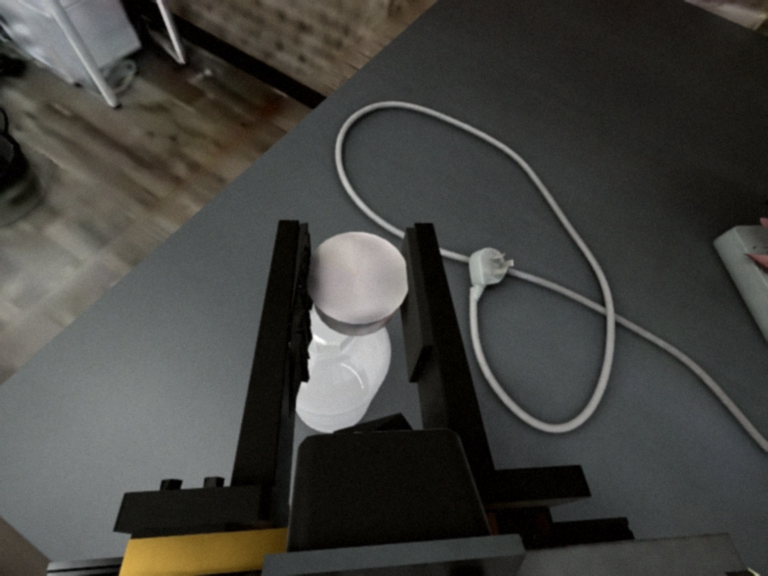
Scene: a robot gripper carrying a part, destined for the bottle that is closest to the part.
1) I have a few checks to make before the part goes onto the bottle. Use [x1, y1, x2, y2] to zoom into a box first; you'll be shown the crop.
[240, 250, 420, 430]
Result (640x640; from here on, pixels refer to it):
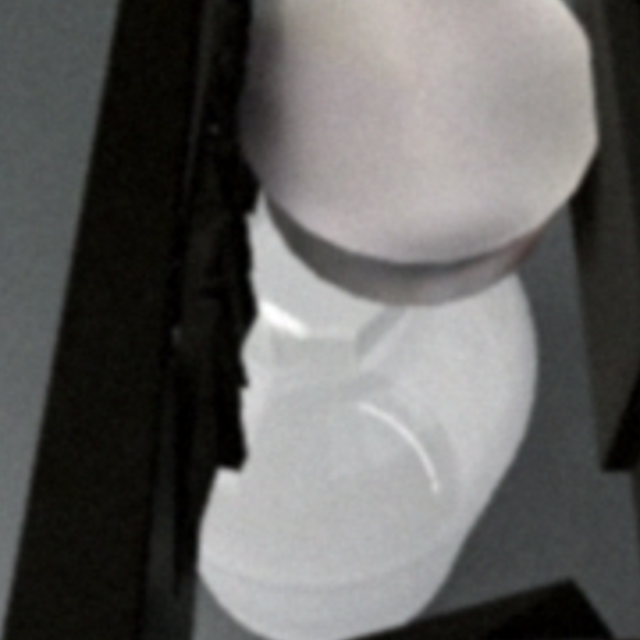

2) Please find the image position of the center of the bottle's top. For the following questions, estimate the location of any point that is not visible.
(314, 242)

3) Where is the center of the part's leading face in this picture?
(412, 163)

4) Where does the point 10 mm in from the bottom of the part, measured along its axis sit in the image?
(416, 120)

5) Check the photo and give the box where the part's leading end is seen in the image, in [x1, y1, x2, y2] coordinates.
[260, 34, 562, 307]

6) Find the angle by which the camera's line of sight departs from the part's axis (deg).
25

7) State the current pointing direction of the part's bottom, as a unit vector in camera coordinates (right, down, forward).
[-0.11, 0.44, 0.89]

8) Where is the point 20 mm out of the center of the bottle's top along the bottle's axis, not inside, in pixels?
(310, 179)

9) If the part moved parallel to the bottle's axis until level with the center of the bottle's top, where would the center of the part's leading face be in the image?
(400, 267)

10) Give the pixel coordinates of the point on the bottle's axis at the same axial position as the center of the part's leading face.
(307, 133)

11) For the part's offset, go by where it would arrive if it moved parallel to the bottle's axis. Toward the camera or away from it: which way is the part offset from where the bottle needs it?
Toward

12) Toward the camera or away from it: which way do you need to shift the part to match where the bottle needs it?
Away

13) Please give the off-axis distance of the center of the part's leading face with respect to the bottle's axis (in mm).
11.4
